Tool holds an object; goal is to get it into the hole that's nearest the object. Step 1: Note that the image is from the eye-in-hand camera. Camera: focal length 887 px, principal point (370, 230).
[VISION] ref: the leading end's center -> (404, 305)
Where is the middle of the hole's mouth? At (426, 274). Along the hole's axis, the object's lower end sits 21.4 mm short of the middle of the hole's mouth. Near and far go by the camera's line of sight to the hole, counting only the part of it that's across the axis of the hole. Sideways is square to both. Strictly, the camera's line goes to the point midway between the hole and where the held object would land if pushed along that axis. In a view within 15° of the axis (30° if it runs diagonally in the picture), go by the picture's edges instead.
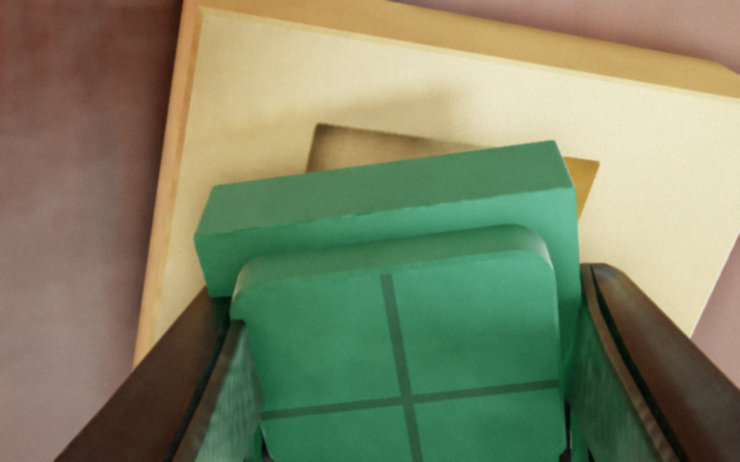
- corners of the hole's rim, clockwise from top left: (315, 122), (601, 161), (513, 394), (258, 383)
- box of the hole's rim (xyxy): [258, 122, 601, 394]
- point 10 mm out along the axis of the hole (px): (449, 319)
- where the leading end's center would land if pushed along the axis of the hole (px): (358, 206)
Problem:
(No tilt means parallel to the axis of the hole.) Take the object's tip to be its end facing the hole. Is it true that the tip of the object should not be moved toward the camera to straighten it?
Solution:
No
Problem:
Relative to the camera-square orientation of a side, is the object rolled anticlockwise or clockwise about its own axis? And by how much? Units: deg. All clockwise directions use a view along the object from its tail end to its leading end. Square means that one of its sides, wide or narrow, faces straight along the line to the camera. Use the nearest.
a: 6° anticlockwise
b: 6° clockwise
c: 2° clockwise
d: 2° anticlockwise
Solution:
a
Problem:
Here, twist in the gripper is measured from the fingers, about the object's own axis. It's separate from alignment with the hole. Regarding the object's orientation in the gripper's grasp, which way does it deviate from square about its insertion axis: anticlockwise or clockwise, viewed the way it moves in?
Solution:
Anticlockwise
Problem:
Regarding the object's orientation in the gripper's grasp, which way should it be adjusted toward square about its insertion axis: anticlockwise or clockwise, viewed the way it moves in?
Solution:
Clockwise
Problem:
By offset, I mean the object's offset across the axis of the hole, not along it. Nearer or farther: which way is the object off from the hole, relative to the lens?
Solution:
Nearer
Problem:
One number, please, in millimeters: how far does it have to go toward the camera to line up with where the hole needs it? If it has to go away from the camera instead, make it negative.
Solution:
-13.5 mm
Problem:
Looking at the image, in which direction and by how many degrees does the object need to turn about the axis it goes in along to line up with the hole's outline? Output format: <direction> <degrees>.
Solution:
clockwise 22
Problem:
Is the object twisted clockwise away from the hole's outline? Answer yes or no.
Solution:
No
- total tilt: 14°
